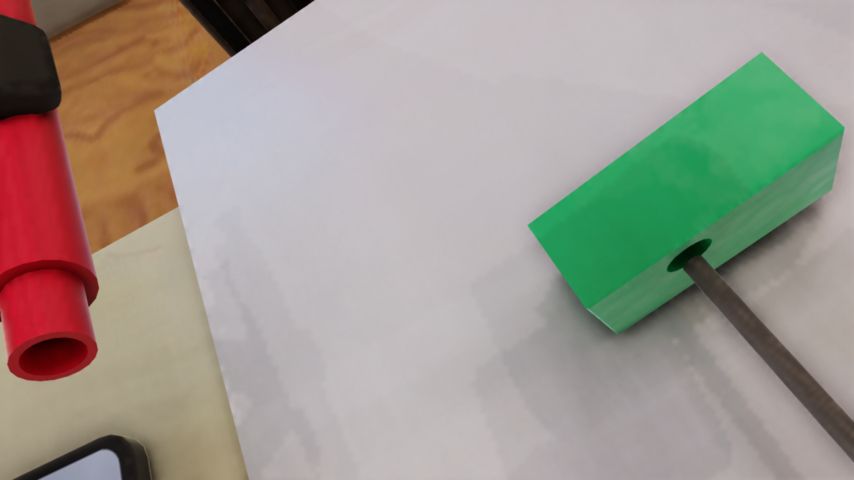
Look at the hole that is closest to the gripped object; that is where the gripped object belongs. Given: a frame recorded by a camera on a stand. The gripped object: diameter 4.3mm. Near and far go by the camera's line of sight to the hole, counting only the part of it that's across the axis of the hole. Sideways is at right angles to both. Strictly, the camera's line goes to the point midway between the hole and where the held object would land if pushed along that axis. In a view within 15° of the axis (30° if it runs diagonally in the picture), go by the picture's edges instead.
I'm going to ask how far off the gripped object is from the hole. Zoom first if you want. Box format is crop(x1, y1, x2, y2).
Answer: crop(600, 180, 830, 410)
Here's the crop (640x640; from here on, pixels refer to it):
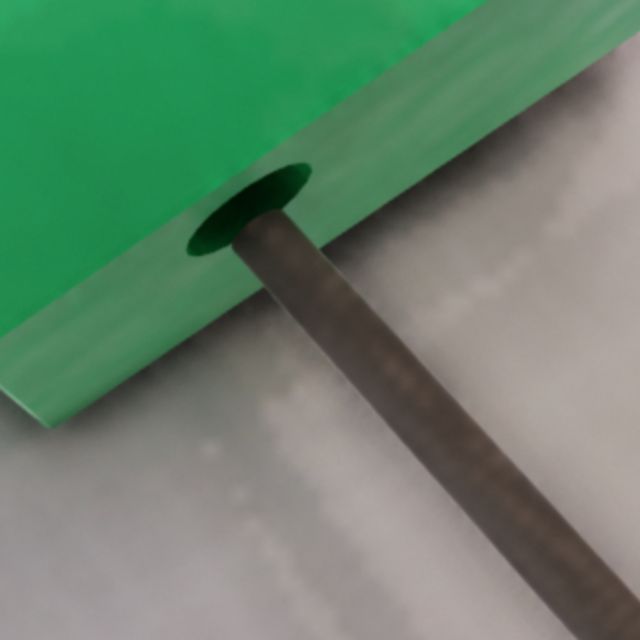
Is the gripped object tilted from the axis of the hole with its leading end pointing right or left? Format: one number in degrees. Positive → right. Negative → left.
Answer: -2
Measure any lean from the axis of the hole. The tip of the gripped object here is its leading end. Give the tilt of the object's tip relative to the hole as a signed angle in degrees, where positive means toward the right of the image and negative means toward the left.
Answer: -2°
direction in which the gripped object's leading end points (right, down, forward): [-0.42, -0.70, 0.58]
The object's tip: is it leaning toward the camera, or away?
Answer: away
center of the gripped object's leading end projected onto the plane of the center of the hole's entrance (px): (245, 215)
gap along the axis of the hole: 1.4 mm
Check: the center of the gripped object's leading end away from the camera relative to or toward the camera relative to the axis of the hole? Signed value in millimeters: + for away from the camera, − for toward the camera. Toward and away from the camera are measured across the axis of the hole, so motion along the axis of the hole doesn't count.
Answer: 0.6
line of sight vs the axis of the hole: 74 degrees
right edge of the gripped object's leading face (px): (284, 211)
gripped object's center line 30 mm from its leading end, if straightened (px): (562, 598)
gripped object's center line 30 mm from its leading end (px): (573, 582)
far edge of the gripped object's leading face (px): (266, 240)
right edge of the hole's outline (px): (311, 165)
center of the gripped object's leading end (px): (258, 230)
